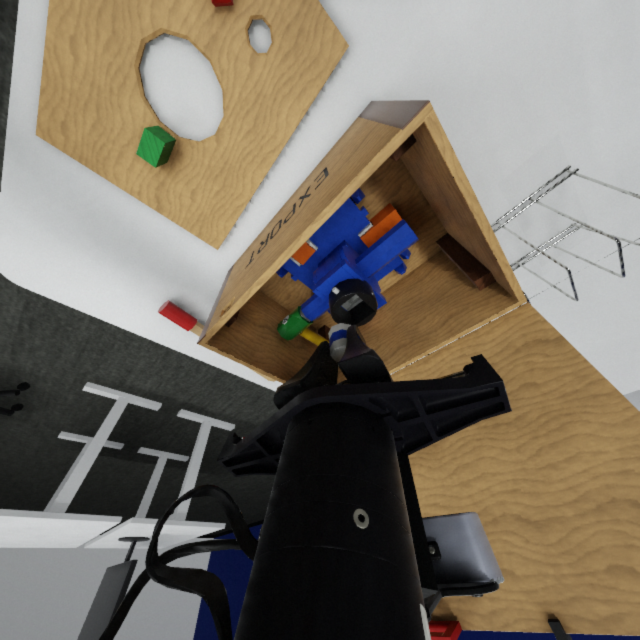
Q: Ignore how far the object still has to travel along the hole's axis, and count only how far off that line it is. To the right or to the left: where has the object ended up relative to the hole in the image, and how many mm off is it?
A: To the left, 15.9 mm

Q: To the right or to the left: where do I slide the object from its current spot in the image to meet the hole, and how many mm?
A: To the right, 15.9 mm

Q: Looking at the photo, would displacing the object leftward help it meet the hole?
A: No

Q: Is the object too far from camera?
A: Yes

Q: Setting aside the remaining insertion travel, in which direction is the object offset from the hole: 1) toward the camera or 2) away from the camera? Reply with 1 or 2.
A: 2
